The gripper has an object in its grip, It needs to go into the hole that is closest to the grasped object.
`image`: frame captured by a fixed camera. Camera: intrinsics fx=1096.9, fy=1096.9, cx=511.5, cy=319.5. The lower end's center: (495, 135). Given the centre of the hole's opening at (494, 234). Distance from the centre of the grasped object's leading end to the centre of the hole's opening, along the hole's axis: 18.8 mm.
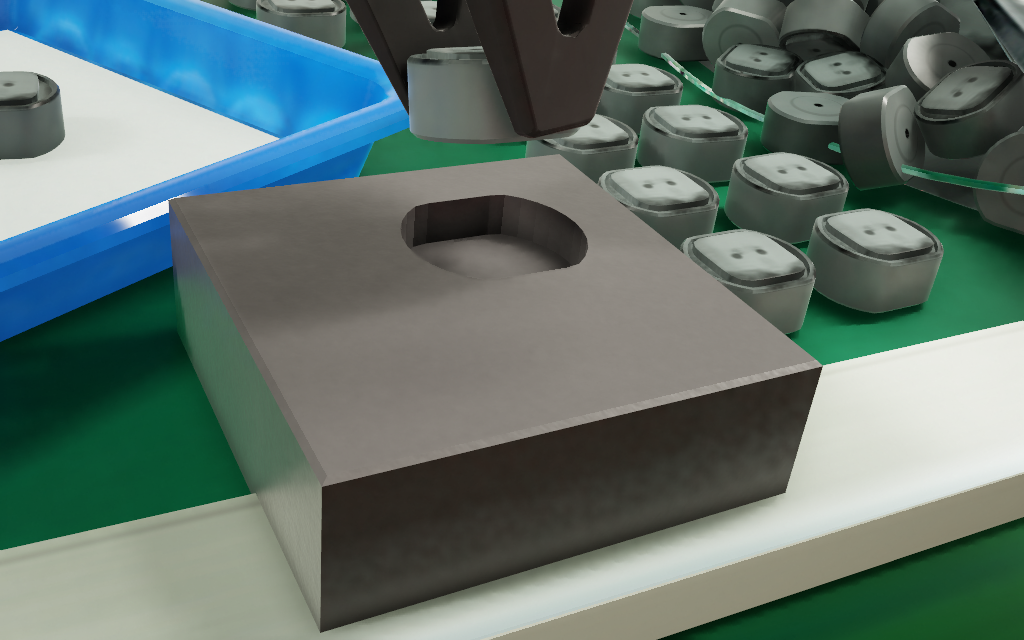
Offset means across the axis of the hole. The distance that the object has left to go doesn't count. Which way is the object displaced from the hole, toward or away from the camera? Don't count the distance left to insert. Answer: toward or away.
toward
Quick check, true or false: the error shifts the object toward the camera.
True
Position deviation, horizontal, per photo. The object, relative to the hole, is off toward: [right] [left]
Left
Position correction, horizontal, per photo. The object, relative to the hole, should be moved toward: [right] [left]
Right
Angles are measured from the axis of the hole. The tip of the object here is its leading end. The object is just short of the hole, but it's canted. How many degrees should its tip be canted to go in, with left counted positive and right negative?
+6.7°
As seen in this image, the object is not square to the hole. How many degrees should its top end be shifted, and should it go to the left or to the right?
6.7 degrees, to the right
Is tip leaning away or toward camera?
toward
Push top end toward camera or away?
toward
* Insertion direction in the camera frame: [-0.10, 0.85, 0.52]
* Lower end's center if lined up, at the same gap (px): (504, 133)
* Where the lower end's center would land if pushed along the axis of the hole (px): (485, 236)
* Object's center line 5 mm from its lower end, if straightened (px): (498, 106)
